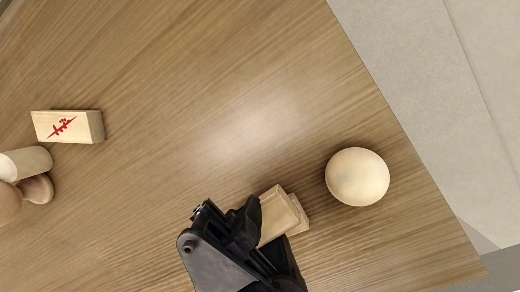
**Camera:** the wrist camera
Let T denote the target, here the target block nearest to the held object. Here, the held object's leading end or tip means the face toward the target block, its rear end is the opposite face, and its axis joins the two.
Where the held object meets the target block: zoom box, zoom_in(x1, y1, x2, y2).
zoom_in(190, 82, 400, 292)
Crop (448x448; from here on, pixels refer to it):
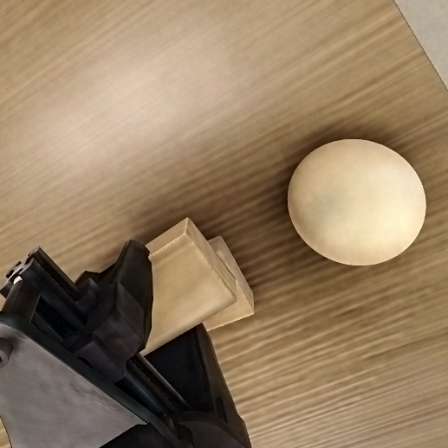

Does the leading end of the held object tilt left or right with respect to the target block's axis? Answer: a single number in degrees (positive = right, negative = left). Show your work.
Leading end at (148, 288)
10 mm back along its center line: (143, 303)
If it were straight, that would be at (143, 304)
The difference has a component of 0.4 px right
At about 2.83 px/mm, that's 0.4 / 2.83 = 0.1 mm
Its rear end leans asin(0.1 / 10) = 1° that way, so its leading end points left
Answer: -1

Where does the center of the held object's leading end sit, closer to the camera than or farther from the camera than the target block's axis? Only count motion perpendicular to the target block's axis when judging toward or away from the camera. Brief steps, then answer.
Leading end at (148, 288), target block at (137, 322)
Gap along the axis ≈ 8.8 mm
Pushed straight on, it lands at (152, 276)
Its miss has a component of 48.4 px closer to the camera
Scale that way ≈ 2.13 px/mm
Offset = 48.4 / 2.13 = 22.7 mm
Answer: Closer

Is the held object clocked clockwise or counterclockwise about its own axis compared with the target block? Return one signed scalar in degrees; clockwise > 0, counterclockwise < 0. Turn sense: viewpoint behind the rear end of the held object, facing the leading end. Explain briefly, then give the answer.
Across its leading end, its midline runs from (124, 258) to (171, 318)
Matched to the target block, that would run from (128, 256) to (166, 320)
So it's rolled about 8° counterclockwise
Answer: -8

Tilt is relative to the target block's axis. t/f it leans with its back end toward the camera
true

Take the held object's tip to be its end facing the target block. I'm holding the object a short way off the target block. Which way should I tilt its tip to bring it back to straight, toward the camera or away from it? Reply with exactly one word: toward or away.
toward
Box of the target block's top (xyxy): [31, 249, 256, 384]
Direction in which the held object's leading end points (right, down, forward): [0.15, -0.21, 0.97]
